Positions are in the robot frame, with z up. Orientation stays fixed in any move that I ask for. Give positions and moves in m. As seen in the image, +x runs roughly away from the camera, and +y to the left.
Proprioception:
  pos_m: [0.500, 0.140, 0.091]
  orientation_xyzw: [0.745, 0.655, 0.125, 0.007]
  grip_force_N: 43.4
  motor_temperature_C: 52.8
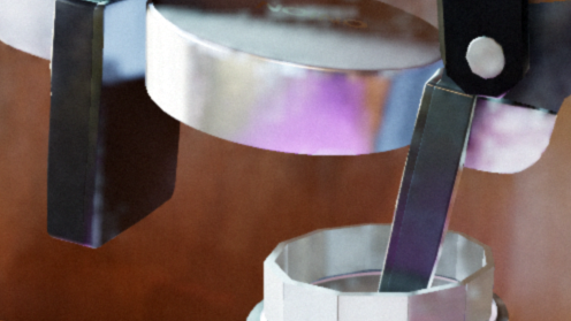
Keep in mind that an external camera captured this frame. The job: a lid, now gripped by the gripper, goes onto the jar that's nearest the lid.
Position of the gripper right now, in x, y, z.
[0.500, 0.140, 0.091]
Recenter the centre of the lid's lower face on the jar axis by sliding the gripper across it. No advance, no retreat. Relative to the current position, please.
[-0.001, -0.013, 0.000]
